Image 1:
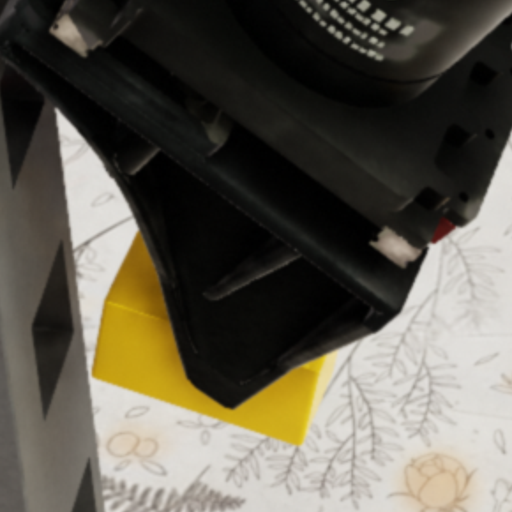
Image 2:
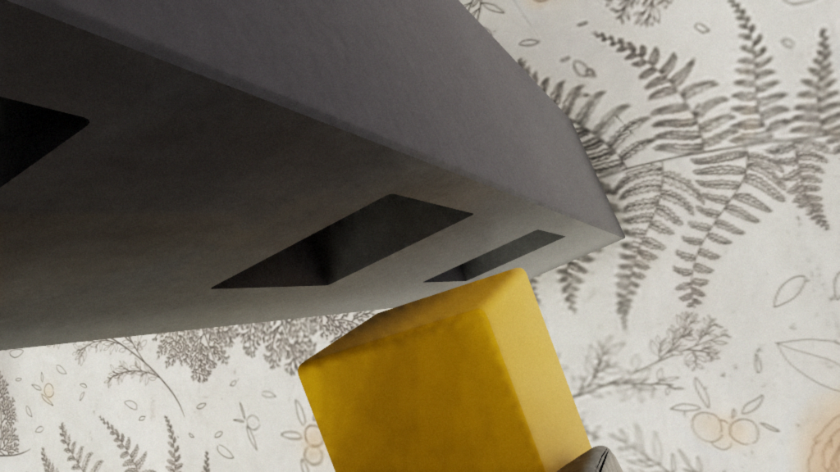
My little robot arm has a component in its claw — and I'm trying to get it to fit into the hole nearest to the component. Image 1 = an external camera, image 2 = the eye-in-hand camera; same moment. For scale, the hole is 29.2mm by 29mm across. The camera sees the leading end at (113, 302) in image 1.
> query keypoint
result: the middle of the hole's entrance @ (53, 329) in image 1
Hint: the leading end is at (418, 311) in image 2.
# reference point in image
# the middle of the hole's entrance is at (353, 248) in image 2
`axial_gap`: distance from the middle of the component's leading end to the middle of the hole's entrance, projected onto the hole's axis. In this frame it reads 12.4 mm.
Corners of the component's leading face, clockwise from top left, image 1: (138, 225), (124, 304), (89, 378), (103, 299)
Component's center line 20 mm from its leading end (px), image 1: (199, 330)
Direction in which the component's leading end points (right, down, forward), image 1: [-0.94, -0.31, 0.12]
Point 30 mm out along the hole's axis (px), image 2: (428, 452)
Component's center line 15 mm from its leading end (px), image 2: (458, 417)
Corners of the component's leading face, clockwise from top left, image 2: (292, 366), (374, 313), (524, 264), (482, 307)
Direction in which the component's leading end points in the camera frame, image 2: [-0.35, -0.94, -0.02]
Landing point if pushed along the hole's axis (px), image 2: (385, 225)
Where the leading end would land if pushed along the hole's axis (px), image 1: (59, 296)
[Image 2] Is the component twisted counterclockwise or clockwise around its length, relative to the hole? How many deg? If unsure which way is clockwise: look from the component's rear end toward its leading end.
1° clockwise
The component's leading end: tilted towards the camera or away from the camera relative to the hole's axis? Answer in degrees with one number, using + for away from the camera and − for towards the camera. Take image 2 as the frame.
-13
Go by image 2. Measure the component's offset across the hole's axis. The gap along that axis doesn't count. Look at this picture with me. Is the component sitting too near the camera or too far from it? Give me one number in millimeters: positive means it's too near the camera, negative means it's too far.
+6 mm
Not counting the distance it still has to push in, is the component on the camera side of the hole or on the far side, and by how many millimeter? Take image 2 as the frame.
On the camera side, 6 mm.
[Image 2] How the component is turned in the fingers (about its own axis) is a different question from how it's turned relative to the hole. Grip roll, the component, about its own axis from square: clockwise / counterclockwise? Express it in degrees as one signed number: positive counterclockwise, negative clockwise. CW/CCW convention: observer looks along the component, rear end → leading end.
-1
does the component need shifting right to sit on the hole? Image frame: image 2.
no
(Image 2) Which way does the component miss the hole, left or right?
right
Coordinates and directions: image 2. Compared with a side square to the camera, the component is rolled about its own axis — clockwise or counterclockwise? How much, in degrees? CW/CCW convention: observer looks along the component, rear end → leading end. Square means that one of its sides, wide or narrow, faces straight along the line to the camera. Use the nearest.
23° counterclockwise
